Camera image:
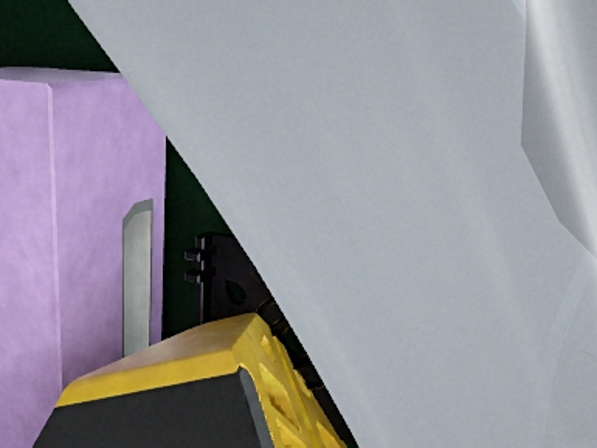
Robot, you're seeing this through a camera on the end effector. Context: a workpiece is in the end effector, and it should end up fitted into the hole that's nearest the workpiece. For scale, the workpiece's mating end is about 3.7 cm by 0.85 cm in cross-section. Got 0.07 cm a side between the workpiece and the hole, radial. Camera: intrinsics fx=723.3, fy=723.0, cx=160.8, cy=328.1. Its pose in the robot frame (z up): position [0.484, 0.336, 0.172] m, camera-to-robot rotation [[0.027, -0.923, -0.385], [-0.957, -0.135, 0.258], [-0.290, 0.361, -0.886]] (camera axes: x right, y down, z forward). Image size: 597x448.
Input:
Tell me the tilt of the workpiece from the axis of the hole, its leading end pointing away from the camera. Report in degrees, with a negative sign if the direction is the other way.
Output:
0
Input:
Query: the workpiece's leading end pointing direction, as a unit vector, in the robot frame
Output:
[-0.03, 0.95, -0.32]
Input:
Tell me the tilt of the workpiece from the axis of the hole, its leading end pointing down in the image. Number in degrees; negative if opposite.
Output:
1
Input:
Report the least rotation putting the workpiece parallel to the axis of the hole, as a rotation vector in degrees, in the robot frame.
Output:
[0, 0, -1]
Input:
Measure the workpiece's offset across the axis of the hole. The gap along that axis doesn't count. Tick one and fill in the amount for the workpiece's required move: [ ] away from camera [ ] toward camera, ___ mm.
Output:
Away from camera, 6.7 mm
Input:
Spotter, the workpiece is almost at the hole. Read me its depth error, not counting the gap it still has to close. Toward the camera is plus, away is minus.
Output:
+6.7 mm
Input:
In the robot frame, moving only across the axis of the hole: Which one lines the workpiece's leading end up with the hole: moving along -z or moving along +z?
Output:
-z
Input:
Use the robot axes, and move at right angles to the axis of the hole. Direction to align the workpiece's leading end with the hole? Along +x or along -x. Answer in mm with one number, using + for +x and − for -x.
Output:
-0.9
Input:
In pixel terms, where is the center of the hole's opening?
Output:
(137, 295)
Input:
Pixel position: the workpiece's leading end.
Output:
(195, 321)
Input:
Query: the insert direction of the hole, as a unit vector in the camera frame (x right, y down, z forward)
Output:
[-0.81, -0.24, 0.53]
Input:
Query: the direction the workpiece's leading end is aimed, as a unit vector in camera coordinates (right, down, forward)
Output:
[-0.81, -0.22, 0.54]
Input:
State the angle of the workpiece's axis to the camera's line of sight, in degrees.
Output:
60 degrees
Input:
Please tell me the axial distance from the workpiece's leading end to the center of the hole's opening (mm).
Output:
20.5 mm
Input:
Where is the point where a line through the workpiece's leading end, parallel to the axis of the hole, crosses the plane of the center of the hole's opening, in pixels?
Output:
(118, 299)
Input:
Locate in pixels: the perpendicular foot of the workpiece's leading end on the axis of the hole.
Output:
(212, 315)
